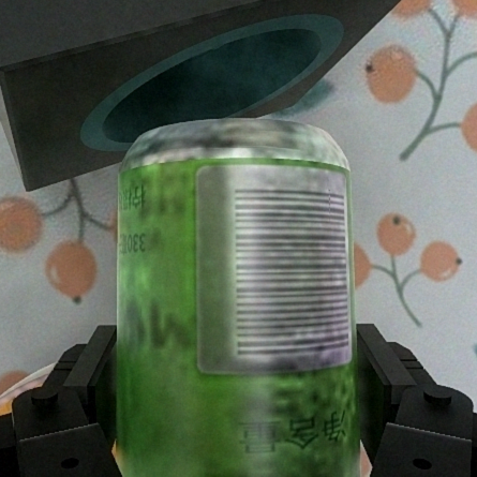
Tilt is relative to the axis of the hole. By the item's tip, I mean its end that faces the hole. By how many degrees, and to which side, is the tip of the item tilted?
21.3° to the right
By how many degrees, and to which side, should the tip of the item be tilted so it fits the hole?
21.3° to the left
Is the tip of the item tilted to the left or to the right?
The tip is tilted to the right.
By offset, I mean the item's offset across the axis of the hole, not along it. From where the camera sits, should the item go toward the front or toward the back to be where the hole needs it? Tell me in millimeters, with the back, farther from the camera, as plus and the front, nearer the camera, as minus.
-3 mm
